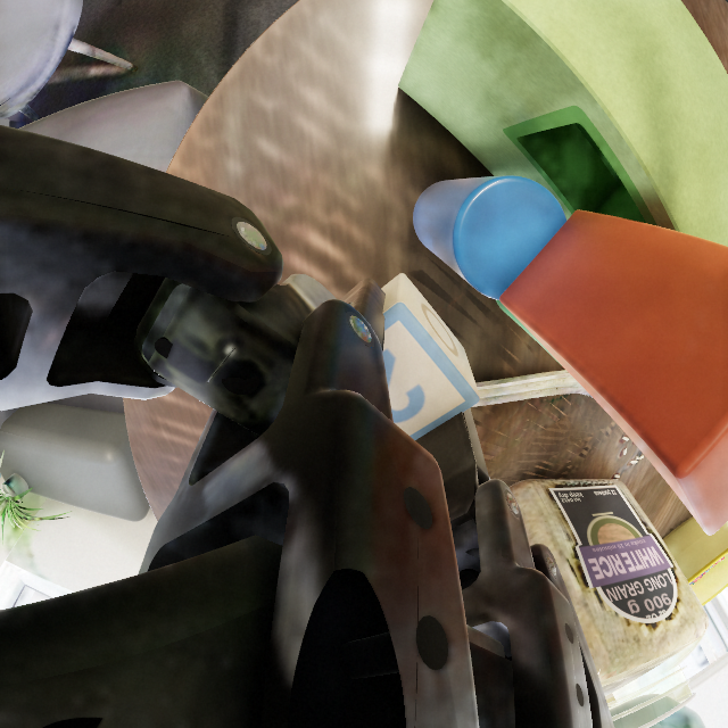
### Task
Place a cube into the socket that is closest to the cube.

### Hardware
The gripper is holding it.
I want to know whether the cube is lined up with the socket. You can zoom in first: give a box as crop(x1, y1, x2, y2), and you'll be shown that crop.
crop(278, 10, 728, 460)
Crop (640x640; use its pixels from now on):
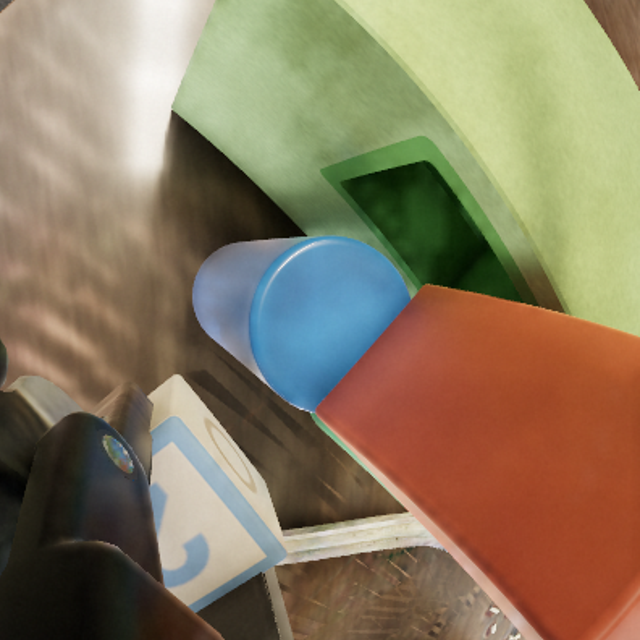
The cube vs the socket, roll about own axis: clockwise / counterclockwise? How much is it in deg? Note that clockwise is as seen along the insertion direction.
Counterclockwise, 6 degrees
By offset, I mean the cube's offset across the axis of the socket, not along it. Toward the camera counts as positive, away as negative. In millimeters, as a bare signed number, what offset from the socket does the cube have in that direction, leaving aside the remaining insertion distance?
-6
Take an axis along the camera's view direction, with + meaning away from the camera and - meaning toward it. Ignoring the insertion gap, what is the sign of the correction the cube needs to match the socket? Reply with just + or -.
-
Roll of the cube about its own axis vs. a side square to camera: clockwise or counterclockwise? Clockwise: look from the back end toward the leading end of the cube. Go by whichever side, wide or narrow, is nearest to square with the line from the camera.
Clockwise
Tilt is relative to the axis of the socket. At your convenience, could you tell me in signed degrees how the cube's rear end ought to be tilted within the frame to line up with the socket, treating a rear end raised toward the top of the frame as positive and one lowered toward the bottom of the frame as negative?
-9°
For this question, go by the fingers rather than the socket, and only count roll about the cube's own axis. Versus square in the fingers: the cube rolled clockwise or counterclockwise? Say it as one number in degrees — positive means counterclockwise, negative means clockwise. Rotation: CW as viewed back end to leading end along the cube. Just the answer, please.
1
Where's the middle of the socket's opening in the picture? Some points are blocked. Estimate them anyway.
[434, 245]
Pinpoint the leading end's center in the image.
[230, 454]
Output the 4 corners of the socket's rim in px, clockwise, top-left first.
[337, 181], [429, 159], [538, 330], [434, 303]
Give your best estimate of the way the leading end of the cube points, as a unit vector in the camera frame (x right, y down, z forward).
[0.75, -0.55, -0.36]
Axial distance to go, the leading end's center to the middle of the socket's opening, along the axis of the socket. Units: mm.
52 mm
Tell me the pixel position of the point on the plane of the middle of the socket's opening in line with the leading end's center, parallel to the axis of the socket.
[425, 253]
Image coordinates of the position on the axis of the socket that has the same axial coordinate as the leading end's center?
[228, 457]
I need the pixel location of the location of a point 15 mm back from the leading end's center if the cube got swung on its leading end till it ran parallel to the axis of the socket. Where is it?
[173, 512]
